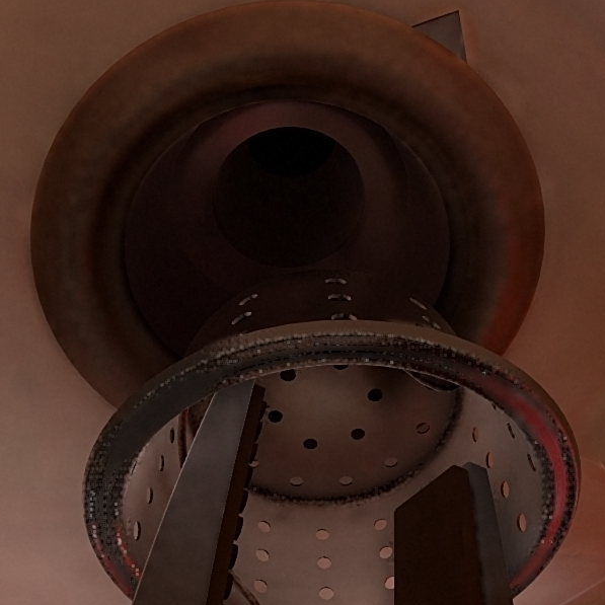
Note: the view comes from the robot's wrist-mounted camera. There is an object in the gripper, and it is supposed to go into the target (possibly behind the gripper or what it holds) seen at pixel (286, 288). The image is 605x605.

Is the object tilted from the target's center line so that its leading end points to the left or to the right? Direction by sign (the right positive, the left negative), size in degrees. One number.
0.9
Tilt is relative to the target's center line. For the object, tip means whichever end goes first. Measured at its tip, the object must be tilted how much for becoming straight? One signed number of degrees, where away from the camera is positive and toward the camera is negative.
-7.6°
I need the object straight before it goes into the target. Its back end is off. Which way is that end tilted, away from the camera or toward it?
Toward the camera.
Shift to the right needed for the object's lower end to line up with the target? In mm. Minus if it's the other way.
-6.8
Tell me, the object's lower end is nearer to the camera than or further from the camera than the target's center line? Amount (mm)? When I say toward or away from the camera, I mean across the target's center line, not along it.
Further, 23.9 mm
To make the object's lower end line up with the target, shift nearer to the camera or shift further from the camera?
Nearer
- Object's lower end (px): (324, 404)
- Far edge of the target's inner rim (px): (298, 439)
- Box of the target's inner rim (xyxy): [73, 62, 499, 439]
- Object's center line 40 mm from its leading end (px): (337, 552)
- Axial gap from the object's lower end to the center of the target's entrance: 9.9 mm
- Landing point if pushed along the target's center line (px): (321, 375)
